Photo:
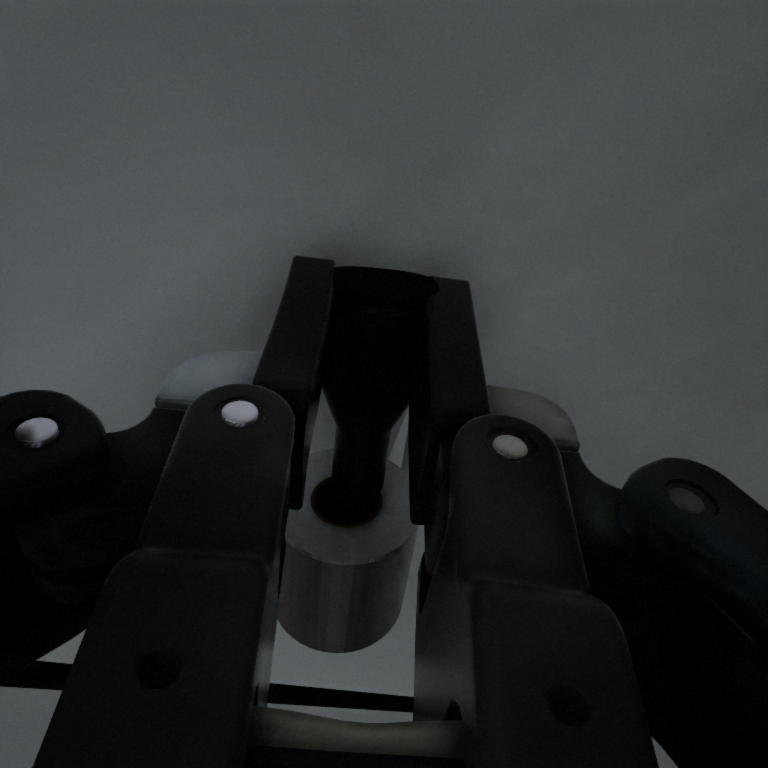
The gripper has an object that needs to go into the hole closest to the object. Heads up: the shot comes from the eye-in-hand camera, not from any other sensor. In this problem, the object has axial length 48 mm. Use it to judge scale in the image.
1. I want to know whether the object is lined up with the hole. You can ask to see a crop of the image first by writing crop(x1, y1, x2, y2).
crop(210, 300, 500, 590)
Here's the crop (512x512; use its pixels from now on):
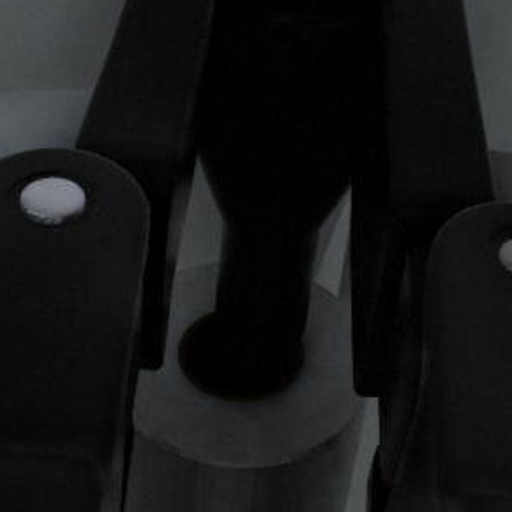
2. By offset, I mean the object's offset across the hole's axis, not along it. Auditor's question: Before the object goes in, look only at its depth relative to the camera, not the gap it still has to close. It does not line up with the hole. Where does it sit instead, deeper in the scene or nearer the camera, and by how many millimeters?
Deeper in the scene, 4.9 mm
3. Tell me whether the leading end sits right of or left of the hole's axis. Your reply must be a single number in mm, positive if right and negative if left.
1.8
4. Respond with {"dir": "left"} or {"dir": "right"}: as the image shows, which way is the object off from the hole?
{"dir": "right"}
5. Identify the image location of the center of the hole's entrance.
(241, 352)
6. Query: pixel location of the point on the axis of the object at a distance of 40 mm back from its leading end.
(295, 32)
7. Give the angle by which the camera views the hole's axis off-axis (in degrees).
42°
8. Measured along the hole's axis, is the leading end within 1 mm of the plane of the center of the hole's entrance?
yes
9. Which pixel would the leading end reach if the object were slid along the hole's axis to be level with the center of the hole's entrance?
(259, 322)
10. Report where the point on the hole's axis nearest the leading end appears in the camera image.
(241, 351)
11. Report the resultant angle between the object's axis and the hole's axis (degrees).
1°
